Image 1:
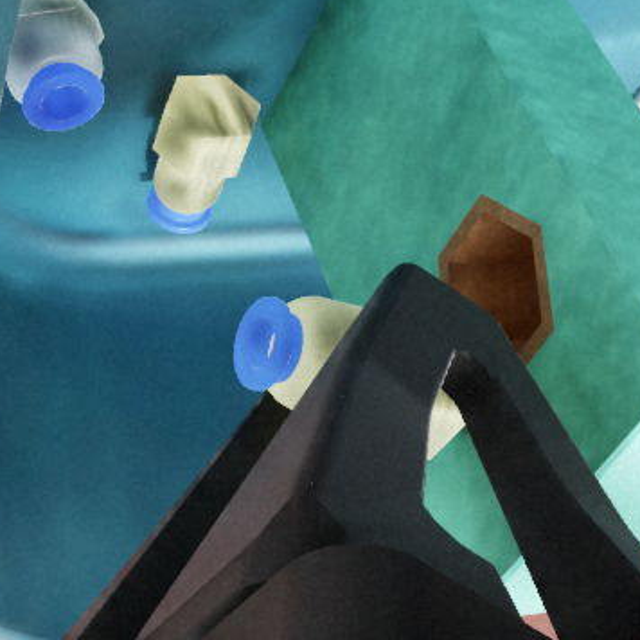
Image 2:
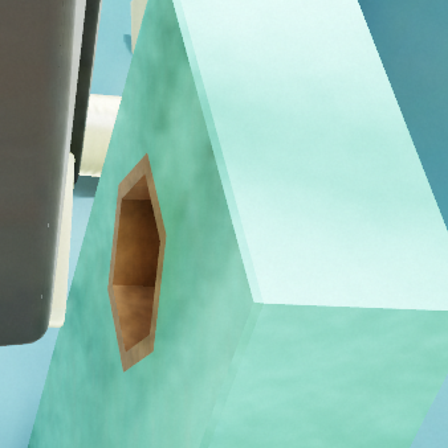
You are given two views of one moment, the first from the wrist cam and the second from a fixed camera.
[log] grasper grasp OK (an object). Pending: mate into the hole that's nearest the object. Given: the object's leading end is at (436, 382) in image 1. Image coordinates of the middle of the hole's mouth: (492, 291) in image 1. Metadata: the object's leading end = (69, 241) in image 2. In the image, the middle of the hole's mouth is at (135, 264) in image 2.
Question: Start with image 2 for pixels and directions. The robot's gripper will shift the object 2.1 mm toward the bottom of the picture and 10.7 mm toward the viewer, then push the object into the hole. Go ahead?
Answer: Not yet. That move goes the wrong way. Tilt the object's back end 11.7° toward the viewer, pivoting on its leading end. Shift the object 2.1 mm toward the bottom of the picture and 10.7 mm away from the viewer. Then push it straight in.
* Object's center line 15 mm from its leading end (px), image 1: (335, 359)
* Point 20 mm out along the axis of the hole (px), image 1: (359, 291)
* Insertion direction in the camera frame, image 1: [0.86, 0.08, 0.51]
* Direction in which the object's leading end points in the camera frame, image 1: [0.81, 0.28, 0.51]
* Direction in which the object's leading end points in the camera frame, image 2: [0.99, 0.06, -0.14]
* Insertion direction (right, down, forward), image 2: [1.00, 0.04, 0.06]
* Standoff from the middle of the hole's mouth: 9.7 mm
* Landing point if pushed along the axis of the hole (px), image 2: (162, 245)
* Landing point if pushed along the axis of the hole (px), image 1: (499, 379)
